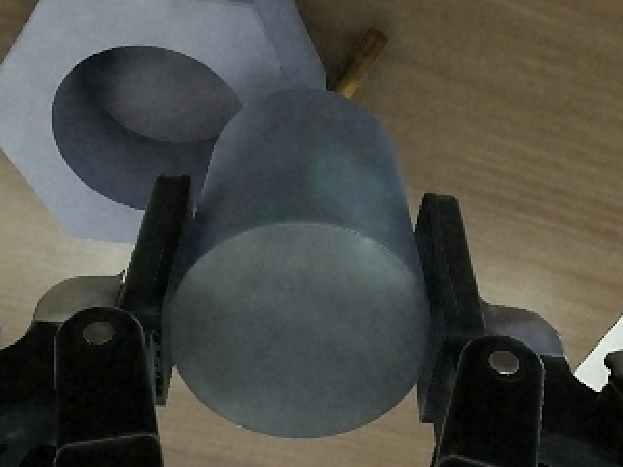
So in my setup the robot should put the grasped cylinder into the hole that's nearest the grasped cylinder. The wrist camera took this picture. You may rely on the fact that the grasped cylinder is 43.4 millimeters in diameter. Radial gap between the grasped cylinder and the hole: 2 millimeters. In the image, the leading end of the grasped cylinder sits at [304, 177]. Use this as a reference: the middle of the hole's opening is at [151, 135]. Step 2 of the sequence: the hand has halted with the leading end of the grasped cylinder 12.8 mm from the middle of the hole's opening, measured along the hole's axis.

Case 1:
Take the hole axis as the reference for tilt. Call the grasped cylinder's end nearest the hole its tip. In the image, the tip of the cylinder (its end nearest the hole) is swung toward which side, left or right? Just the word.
right
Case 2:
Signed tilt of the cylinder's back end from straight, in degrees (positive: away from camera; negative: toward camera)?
-11°
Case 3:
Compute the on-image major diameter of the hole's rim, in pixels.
203
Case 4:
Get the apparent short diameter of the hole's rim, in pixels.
162
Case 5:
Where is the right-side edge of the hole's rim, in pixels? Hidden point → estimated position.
[249, 152]
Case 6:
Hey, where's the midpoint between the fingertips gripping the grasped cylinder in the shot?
[304, 220]
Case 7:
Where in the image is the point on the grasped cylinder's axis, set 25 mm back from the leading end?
[303, 230]
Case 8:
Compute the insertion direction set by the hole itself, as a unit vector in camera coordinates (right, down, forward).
[0.01, -0.63, 0.77]
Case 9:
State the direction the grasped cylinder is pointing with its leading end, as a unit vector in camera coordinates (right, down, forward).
[0.00, -0.47, 0.88]
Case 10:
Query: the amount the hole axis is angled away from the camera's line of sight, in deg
35
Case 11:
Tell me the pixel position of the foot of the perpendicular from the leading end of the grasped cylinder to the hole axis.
[142, 166]
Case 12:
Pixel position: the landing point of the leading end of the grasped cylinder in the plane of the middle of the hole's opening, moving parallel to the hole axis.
[306, 146]
